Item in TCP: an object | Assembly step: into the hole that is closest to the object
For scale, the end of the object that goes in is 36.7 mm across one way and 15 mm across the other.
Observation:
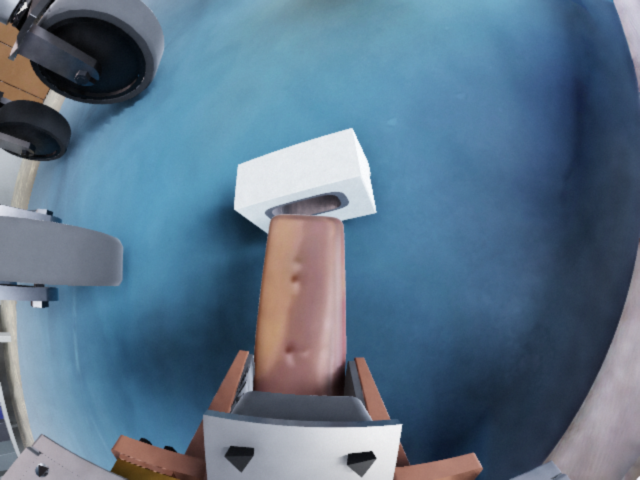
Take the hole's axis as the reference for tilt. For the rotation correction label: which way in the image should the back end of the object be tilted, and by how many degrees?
Right, 7°
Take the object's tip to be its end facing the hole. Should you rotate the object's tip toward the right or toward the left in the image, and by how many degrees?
Toward the left, 7°
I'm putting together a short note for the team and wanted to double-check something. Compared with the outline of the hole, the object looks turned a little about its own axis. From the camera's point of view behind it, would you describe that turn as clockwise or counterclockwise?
Clockwise
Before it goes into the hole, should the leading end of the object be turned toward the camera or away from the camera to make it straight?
away
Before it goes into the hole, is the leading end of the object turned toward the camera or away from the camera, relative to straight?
toward
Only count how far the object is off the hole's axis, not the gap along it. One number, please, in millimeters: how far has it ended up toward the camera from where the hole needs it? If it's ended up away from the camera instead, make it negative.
+11.2 mm
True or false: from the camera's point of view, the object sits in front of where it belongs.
True
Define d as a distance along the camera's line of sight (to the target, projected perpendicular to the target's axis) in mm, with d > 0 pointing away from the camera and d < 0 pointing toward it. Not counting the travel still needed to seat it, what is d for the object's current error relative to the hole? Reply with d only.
-11.2
